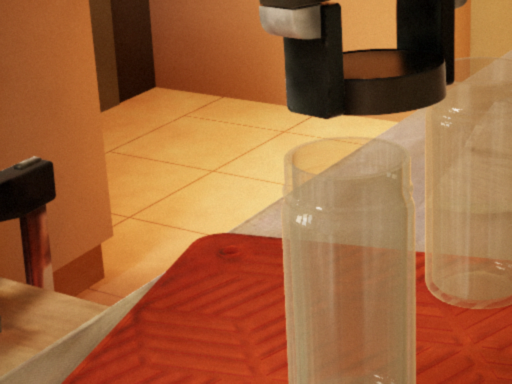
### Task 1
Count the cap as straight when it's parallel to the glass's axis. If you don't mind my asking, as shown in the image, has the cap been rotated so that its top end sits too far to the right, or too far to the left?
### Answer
Its top end sits 1.9° too far to the left.
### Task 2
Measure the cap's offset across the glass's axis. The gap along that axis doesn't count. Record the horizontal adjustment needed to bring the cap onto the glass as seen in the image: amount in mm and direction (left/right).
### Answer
9.3 mm left
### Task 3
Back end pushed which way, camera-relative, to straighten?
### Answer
Toward the camera.
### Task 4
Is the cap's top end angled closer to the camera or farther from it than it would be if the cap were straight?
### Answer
It's angled farther from the camera.
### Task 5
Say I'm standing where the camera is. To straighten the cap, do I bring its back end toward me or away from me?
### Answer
Toward
